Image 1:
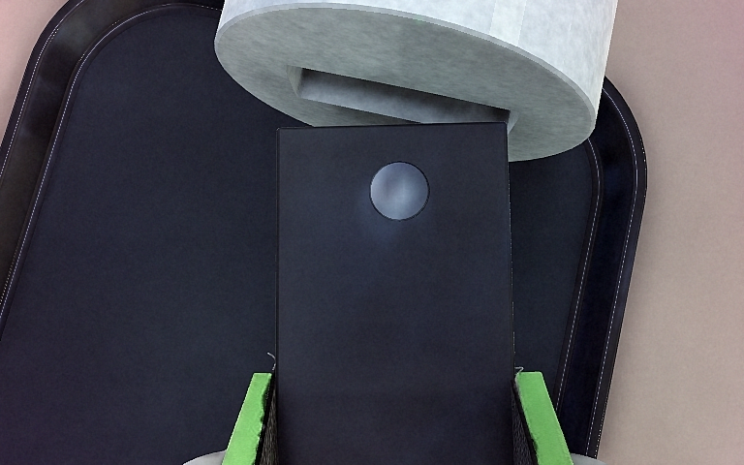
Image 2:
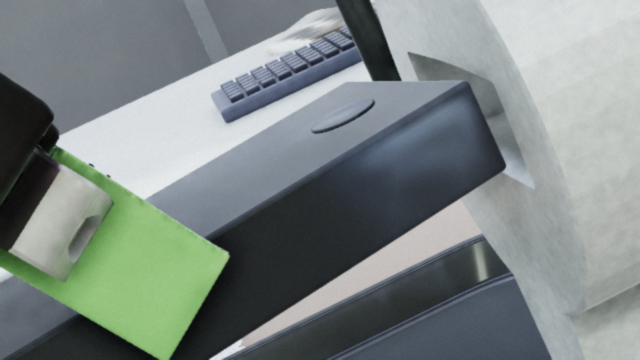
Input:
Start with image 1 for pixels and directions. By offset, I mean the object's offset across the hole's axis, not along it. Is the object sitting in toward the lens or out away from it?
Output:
in
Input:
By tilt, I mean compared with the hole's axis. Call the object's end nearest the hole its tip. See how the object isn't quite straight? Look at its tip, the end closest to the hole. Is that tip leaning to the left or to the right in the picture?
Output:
Left
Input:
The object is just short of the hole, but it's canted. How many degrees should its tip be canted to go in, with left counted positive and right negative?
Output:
-13°
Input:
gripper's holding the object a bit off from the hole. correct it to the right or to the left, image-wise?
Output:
to the right
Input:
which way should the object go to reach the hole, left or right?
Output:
right
